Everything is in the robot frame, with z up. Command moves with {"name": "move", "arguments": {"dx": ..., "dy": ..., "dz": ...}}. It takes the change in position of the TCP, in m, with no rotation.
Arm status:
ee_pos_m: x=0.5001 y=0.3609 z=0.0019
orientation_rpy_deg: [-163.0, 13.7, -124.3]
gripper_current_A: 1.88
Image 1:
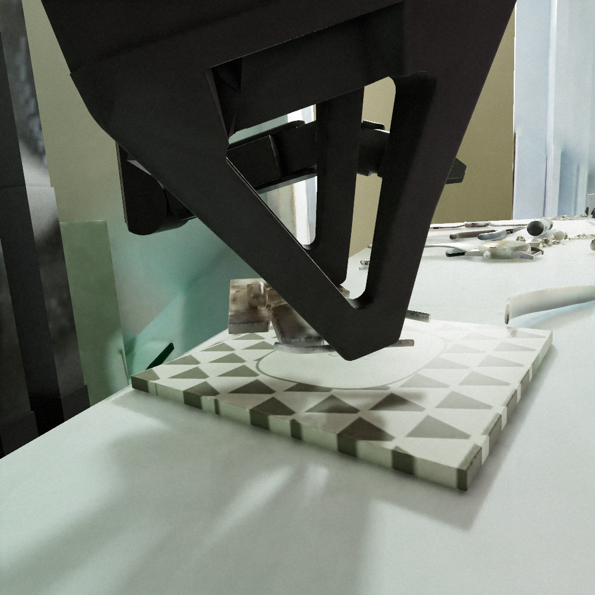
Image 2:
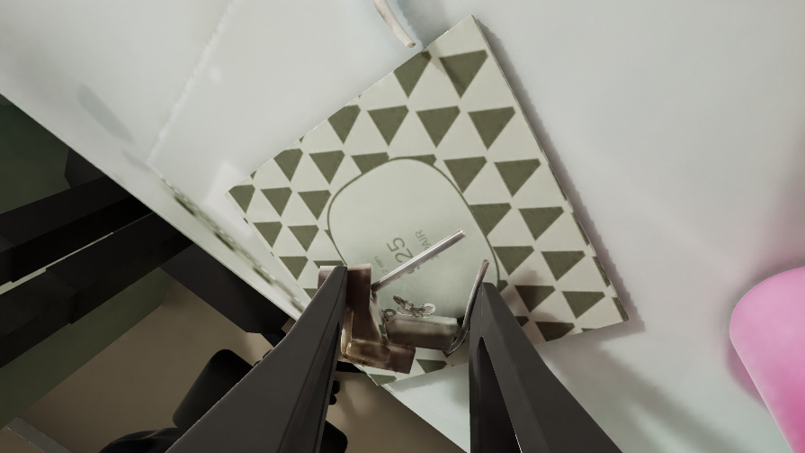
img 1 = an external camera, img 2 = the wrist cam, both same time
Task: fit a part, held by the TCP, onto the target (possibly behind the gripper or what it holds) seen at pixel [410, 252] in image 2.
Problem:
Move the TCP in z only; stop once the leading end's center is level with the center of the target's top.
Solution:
{"name": "move", "arguments": {"dx": 0.0000, "dy": 0.0000, "dz": -0.0129}}
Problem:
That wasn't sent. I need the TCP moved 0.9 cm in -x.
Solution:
{"name": "move", "arguments": {"dx": -0.0090, "dy": 0.0000, "dz": 0.0000}}
